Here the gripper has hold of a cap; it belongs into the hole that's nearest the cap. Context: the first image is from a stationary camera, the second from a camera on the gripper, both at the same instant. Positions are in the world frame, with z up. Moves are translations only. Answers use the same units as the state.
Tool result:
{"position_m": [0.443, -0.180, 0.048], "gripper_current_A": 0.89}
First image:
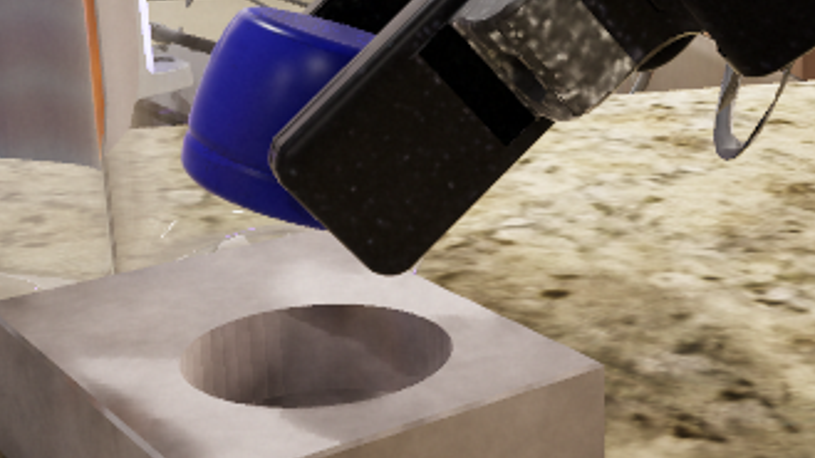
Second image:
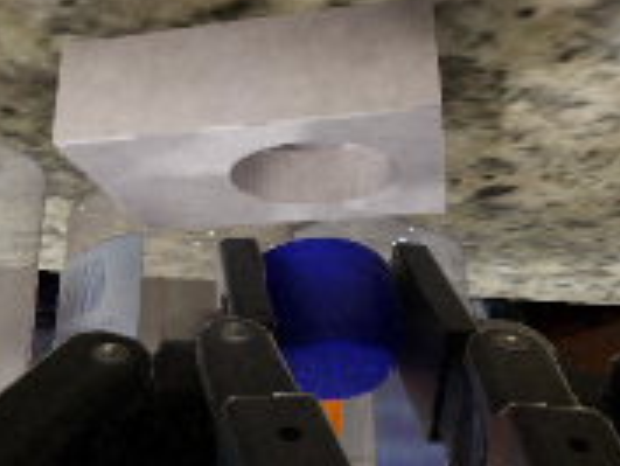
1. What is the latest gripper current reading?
0.89 A
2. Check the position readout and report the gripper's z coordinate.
0.048 m
